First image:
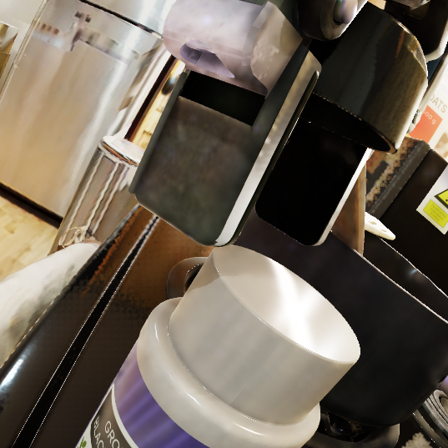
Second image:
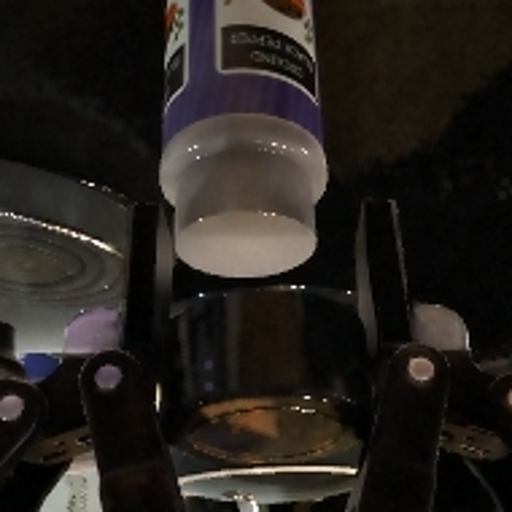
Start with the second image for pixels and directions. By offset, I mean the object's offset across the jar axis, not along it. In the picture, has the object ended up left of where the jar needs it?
No
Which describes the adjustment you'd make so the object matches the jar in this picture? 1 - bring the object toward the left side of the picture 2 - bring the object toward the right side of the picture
1
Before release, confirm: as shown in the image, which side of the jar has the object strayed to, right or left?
Right
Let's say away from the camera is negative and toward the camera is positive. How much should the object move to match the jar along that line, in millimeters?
-23.2 mm
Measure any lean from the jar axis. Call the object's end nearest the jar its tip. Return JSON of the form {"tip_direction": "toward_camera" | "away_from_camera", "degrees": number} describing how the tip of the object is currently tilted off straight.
{"tip_direction": "away_from_camera", "degrees": 8}
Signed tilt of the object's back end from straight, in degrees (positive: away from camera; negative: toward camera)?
-8°
